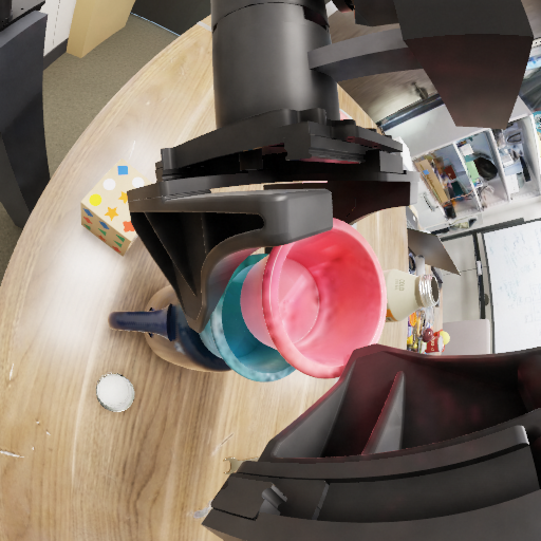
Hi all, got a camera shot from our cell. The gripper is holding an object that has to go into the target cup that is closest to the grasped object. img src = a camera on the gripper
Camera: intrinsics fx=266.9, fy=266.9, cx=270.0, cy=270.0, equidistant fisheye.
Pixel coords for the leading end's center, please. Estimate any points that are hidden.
(282, 301)

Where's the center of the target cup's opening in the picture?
(272, 317)

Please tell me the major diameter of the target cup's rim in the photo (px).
111

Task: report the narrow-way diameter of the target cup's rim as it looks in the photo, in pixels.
88

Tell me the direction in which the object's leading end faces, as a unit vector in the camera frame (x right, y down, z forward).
[-0.48, 0.14, 0.87]

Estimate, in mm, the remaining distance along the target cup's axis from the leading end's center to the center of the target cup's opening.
7.2 mm

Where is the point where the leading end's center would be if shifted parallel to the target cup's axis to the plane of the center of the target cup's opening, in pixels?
(274, 302)

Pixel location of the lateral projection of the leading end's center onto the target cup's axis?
(279, 316)

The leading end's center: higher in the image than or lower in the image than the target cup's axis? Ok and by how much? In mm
8.4 mm higher

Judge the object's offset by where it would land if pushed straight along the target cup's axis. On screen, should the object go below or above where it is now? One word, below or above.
below

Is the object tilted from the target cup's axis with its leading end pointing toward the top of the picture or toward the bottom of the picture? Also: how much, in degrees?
2 degrees up

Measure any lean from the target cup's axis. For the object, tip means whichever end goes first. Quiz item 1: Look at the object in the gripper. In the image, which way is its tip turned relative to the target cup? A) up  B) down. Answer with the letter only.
A

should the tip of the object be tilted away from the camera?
no

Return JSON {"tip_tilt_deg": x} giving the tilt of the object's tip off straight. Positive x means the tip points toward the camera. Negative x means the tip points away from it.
{"tip_tilt_deg": -9}

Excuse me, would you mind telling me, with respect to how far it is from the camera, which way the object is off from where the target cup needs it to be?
Too far from the camera

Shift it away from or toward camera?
Toward
